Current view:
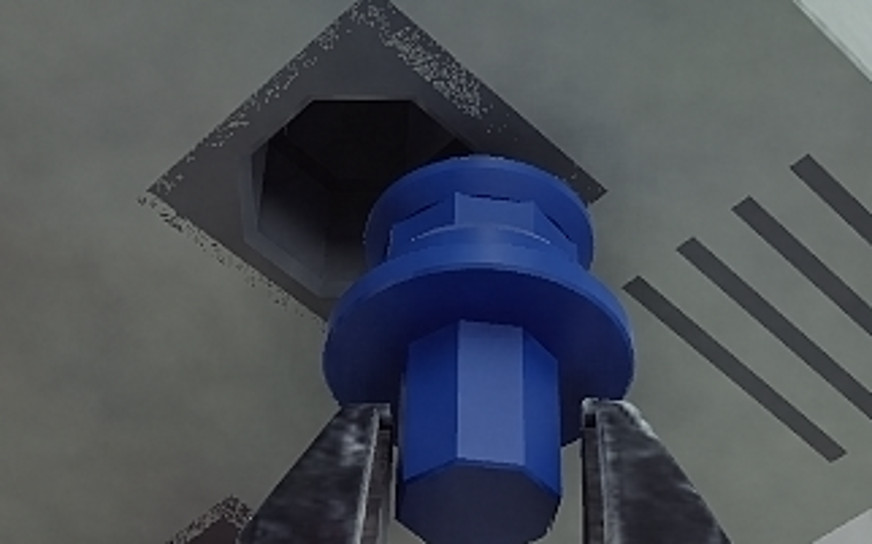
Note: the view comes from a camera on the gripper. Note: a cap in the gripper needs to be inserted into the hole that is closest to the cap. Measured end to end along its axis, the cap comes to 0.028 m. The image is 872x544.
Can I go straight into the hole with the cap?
No. Tilt the cap's rear end 8° toward the camera, pivoting on its leading end. Move the cap 9.4 mm left and 2.3 mm away from the camera. Then guide it straight in.
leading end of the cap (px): (479, 222)
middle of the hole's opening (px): (364, 197)
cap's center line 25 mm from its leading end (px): (477, 476)
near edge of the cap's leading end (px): (482, 143)
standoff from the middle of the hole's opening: 6.1 mm
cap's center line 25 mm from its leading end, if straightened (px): (485, 442)
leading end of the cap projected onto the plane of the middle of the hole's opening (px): (477, 177)
